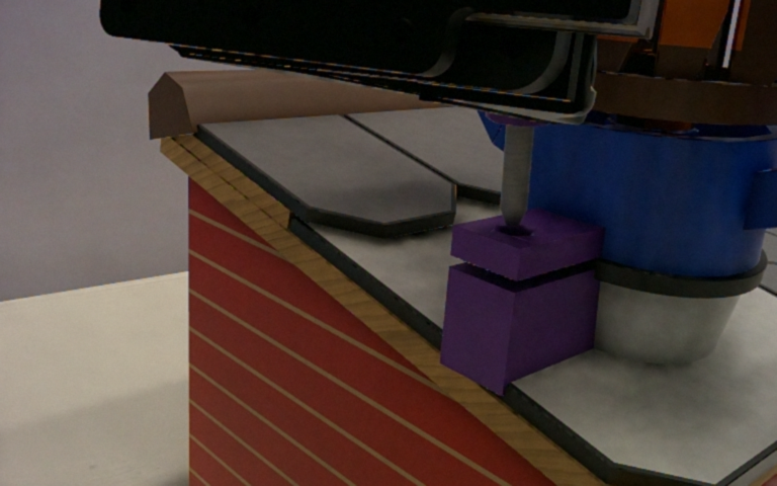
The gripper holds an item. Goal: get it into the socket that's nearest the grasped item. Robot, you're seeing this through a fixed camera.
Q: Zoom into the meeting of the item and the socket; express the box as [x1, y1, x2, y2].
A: [450, 120, 630, 300]
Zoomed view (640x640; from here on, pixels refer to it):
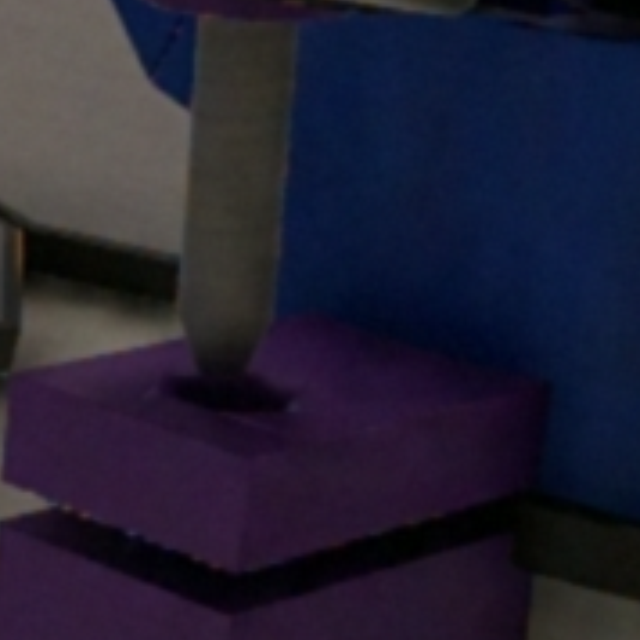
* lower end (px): x=220, y=373
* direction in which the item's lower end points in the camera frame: [-0.02, 0.93, 0.36]
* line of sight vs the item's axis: 71 degrees
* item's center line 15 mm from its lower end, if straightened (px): x=248, y=138
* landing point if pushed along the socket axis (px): x=217, y=398
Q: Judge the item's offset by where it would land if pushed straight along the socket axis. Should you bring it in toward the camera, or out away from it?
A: Out away from it
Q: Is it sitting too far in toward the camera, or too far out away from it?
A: Too far in toward the camera
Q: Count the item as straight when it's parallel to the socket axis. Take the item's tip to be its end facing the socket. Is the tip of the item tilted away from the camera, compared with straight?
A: Yes
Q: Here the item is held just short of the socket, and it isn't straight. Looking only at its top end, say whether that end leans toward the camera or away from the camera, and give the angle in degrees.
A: Toward the camera, 4°
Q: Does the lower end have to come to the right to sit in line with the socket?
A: yes
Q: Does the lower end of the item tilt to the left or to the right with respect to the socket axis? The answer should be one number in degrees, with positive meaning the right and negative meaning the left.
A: 2
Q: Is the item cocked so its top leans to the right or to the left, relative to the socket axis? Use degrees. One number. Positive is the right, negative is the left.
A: -2
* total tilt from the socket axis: 4 degrees
